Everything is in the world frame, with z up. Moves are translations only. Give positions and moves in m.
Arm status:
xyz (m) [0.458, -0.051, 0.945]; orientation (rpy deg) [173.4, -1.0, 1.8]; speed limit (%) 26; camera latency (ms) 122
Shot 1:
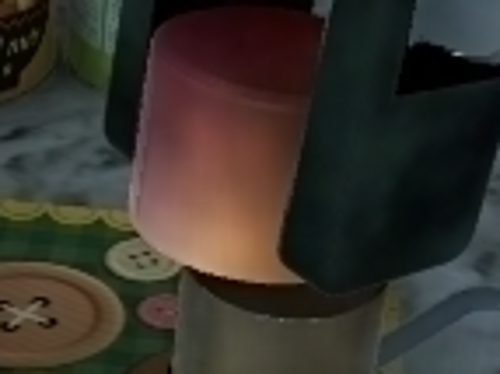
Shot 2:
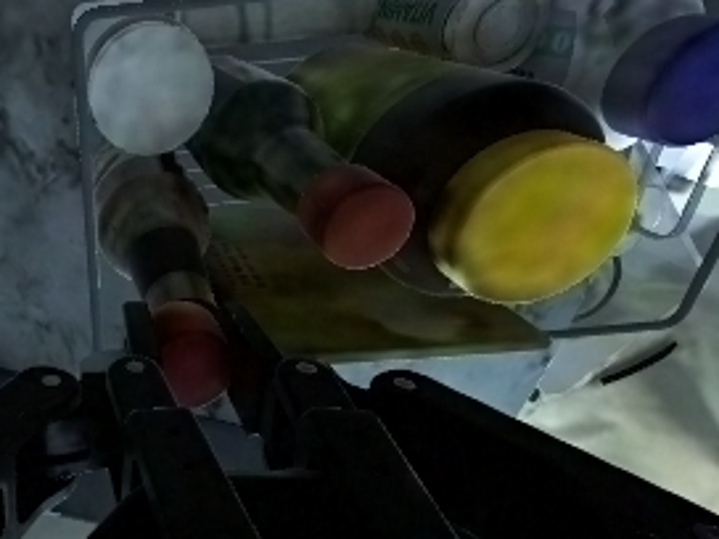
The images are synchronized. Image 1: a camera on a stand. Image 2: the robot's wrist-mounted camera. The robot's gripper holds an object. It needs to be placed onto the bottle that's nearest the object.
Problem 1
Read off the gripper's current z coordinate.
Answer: 0.945
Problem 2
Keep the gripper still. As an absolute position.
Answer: [0.458, -0.051, 0.945]
